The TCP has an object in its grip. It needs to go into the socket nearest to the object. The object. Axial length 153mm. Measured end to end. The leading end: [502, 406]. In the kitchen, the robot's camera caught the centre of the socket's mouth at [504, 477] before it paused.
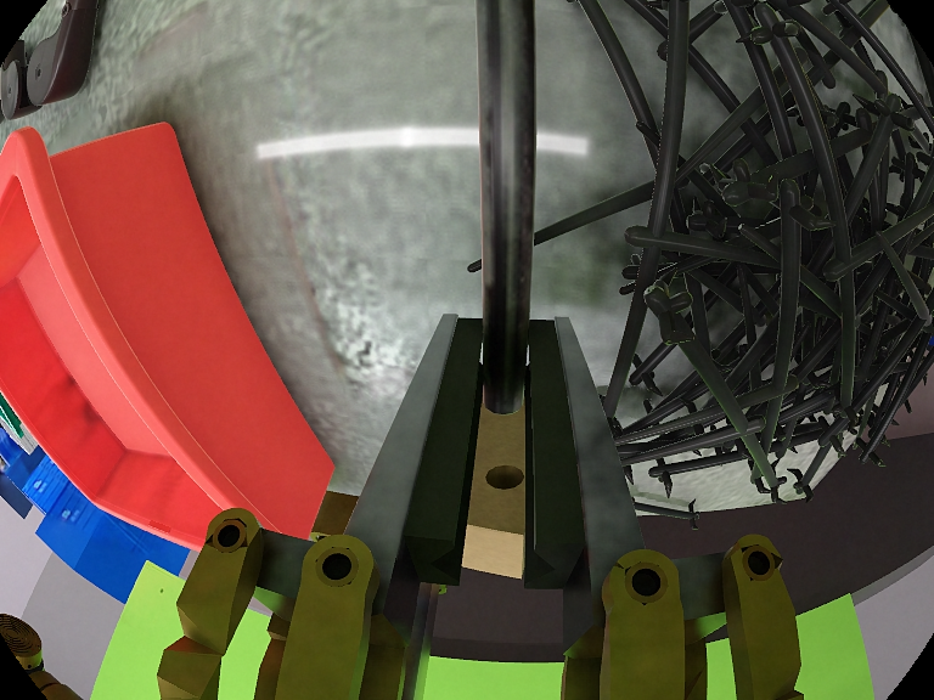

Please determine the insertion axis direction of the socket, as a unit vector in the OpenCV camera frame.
[0.10, 0.81, 0.58]
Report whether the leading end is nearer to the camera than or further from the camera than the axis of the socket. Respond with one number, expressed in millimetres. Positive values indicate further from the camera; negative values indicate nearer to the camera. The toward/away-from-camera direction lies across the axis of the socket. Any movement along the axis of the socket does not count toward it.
3.7
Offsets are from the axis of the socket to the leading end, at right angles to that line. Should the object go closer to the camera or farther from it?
Closer
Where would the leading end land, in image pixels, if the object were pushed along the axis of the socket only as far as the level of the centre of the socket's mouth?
[505, 469]
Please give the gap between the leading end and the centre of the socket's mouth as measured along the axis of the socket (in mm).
34.2 mm
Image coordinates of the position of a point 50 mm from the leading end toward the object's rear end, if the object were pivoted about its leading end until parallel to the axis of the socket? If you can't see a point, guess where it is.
[493, 258]
